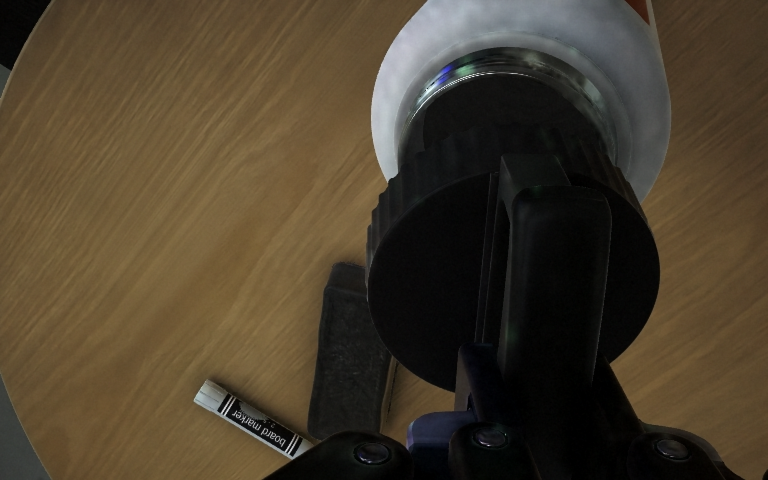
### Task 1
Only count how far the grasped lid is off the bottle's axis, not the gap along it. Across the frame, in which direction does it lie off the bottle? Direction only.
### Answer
right
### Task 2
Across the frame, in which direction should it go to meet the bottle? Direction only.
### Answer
left
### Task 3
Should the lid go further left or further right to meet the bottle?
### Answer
left
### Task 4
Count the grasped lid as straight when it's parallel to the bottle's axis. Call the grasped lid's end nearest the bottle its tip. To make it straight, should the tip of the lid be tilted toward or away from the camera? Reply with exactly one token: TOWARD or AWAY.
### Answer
AWAY
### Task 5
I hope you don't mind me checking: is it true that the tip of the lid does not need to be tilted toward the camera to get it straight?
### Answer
Yes
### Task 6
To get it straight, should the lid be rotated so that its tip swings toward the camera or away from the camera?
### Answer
Away from the camera
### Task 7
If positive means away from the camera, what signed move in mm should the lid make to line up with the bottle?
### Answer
-10.0 mm
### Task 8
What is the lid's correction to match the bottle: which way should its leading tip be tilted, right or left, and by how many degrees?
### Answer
Right, 14 degrees
